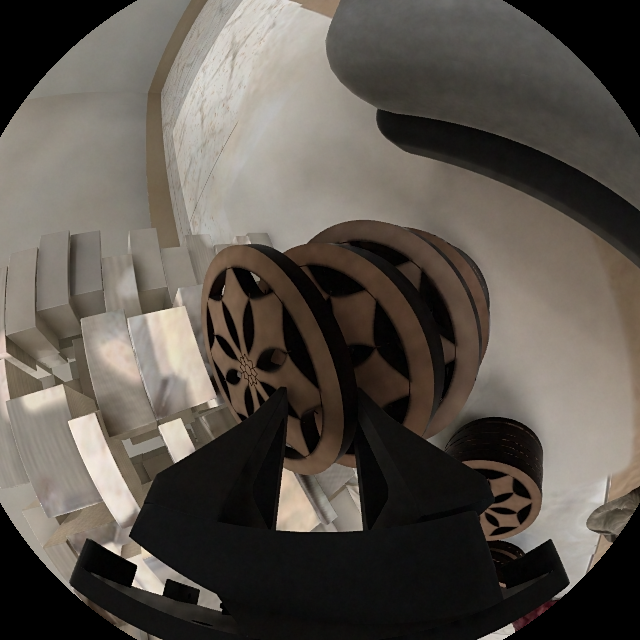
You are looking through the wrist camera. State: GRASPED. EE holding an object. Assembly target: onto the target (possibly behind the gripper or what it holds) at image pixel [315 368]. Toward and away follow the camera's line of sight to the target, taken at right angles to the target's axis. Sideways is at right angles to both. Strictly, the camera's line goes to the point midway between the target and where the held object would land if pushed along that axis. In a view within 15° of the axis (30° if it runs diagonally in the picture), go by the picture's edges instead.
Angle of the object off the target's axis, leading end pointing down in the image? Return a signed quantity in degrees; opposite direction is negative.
-1.2
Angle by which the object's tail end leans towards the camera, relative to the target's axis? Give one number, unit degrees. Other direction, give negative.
-1.2
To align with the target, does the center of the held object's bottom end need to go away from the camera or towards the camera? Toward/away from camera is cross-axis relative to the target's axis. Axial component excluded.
Towards
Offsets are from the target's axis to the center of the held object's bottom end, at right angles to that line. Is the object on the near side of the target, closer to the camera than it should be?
No
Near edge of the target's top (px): (422, 327)
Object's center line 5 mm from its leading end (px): (255, 367)
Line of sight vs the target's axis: 50.5°
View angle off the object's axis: 62.3°
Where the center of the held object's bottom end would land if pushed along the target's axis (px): (287, 355)
